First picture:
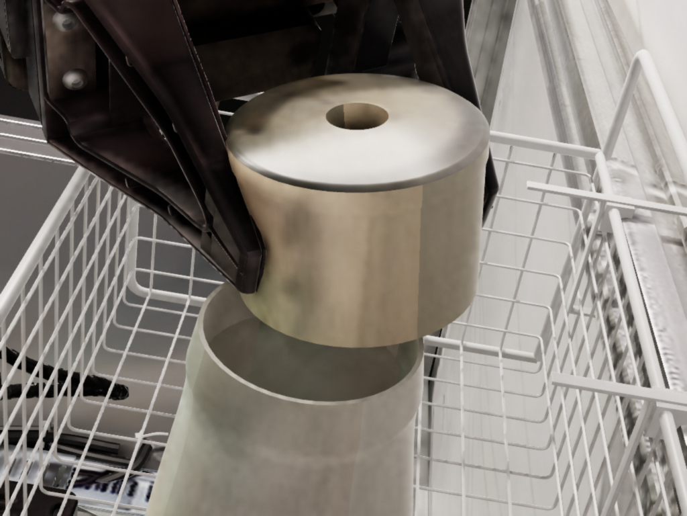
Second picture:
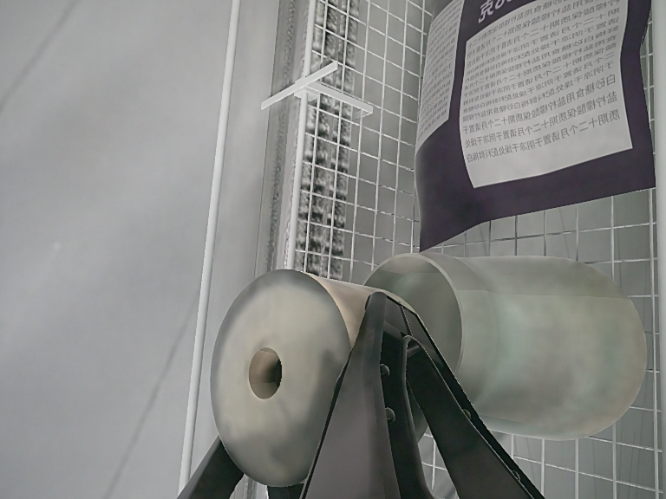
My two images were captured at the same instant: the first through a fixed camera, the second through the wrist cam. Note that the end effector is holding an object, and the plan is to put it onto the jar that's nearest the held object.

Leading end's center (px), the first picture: [358, 274]
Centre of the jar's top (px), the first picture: [312, 328]
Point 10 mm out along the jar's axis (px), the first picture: [320, 288]
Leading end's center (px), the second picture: [362, 374]
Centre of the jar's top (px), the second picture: [399, 332]
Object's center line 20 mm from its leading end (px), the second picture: [312, 373]
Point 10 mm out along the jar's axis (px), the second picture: [372, 330]
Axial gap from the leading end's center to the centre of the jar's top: 6.5 mm
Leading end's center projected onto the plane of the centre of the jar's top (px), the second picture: [379, 375]
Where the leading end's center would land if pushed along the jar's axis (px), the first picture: [352, 300]
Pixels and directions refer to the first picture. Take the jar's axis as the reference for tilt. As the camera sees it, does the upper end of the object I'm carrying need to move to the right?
Yes
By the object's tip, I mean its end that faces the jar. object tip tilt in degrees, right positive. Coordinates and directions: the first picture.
10
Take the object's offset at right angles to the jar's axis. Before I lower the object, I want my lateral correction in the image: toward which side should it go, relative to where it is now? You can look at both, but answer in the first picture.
The left.
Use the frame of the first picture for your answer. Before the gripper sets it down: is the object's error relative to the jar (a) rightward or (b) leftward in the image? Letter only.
a
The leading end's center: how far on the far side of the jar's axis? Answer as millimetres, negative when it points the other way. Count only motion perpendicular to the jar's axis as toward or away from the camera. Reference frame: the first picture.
12.7
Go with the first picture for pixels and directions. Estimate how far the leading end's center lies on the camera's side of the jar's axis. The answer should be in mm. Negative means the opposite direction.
-12.7
